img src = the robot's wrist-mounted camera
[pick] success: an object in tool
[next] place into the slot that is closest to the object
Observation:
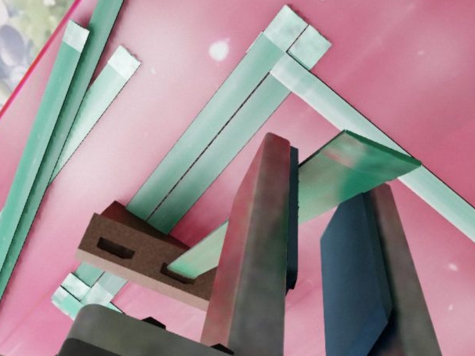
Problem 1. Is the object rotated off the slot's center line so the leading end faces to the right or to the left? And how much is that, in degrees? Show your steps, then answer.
Leading end at [180, 273]
50 mm back along its center line: [193, 264]
If it were straight, that would be at [200, 258]
The difference has a component of 6.3 px to the left
At about 2.03 px/mm, that's 6.3 / 2.03 = 3.1 mm
Its back end leans asin(3.1 / 50) = 4° that way, so its leading end points to the right
Final answer: 4° right

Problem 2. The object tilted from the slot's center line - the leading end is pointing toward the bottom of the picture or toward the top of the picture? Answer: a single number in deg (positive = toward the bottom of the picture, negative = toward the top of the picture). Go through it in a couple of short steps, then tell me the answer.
Leading end at [180, 273]
50 mm back along its center line: [193, 264]
If it were straight, that would be at [200, 258]
The difference has a component of 6.3 px toward the bottom of the picture
At about 2.06 px/mm, that's 6.3 / 2.06 = 3.1 mm
Its back end leans asin(3.1 / 50) = 4° that way, so its leading end points toward the top of the picture
Final answer: -4

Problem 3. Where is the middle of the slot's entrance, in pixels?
[178, 274]

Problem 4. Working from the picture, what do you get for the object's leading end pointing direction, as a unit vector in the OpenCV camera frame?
[-0.26, 0.22, 0.94]

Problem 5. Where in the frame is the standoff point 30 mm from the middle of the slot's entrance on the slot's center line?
[189, 267]

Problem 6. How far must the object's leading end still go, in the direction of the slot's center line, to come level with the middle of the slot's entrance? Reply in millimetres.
Unclear when looking along the axis: roughly 0 to 33 mm. A look from the side would help.

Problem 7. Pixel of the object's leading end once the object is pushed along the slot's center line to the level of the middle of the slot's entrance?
[177, 274]
